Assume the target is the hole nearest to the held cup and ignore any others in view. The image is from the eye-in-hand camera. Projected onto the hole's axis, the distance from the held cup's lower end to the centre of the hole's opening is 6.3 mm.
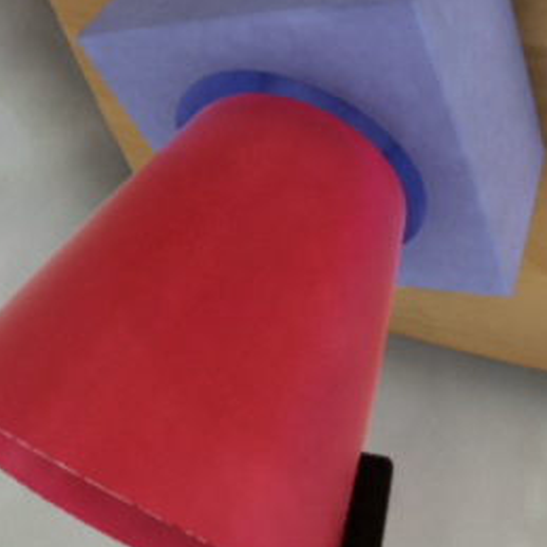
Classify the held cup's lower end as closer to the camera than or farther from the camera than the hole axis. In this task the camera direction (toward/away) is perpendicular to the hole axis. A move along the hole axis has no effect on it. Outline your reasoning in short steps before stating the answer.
Leading end at (290, 188), hole at (294, 174)
Gap along the axis ≈ 6.3 mm
Pushed straight in, it lands at (300, 168)
Its miss has a component of 7.8 px closer to the camera
Scale that way ≈ 2.21 px/mm
Offset = 7.8 / 2.21 = 3.5 mm
So: closer

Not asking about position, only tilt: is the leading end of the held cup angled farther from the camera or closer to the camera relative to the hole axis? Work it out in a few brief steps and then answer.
If it were straight, the held cup would be seen about 59° from end-on
It's seen about 51° from end-on
Its back end leans 59 - 51 = 8° closer to the camera, so its leading end points farther from the camera
So: farther

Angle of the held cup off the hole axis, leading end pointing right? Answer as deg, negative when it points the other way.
0
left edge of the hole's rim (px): (176, 109)
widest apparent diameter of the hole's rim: 273 px
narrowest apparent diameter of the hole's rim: 149 px
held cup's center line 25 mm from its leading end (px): (247, 268)
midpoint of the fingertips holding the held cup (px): (342, 476)
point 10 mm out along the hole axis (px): (278, 205)
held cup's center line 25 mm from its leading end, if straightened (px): (244, 274)
